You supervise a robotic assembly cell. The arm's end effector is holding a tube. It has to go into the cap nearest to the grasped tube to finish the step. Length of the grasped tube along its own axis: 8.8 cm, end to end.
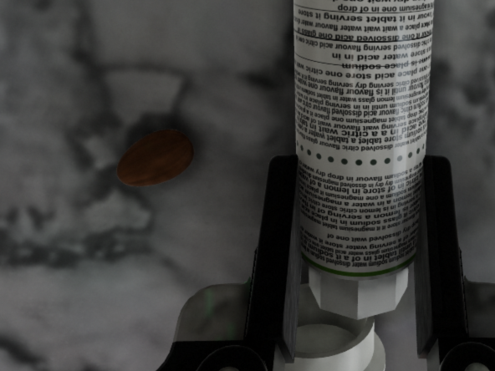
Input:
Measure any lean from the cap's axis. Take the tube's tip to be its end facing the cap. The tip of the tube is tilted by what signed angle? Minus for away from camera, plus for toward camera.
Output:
-3.2°

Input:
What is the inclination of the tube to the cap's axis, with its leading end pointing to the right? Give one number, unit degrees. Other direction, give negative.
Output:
0.4

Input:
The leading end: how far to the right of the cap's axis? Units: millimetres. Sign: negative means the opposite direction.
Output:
10

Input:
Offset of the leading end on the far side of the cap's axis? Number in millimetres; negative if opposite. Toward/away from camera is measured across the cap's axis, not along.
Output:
0

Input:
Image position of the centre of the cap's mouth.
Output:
(315, 316)

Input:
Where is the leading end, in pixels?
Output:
(358, 286)

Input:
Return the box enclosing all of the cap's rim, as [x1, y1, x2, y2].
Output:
[263, 286, 366, 352]

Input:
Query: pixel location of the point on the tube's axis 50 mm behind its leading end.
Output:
(362, 88)

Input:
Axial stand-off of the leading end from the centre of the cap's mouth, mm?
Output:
8 mm

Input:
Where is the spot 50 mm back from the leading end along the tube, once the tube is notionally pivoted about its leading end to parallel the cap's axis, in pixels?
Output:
(363, 85)

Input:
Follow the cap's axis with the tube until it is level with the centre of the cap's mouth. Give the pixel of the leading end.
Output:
(357, 315)
